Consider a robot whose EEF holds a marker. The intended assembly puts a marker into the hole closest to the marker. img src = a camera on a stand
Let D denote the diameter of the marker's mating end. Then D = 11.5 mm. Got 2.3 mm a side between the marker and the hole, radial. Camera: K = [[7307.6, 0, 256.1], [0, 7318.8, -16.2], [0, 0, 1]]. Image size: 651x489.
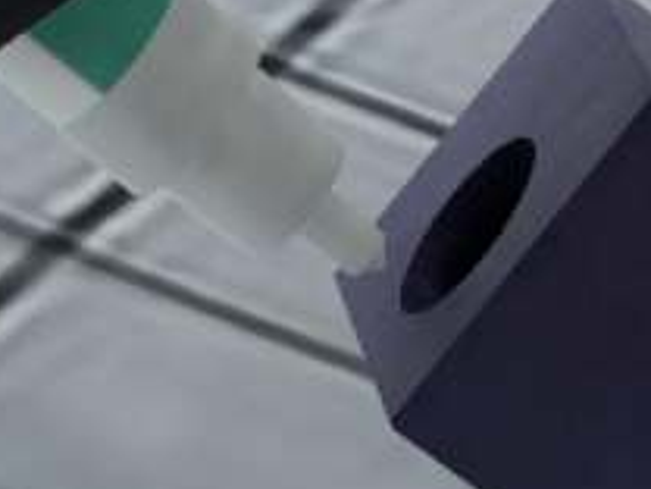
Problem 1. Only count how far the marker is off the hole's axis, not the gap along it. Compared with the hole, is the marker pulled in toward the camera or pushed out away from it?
Pushed out
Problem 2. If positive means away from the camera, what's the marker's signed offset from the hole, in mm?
+2.9 mm
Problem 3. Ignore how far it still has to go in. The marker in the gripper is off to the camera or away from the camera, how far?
Away from the camera, 2.9 mm.
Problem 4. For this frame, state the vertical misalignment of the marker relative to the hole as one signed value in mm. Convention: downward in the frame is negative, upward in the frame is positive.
-6.2 mm
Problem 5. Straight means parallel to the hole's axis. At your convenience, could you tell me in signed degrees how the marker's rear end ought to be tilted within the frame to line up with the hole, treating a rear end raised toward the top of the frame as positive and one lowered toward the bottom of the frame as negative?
-3°
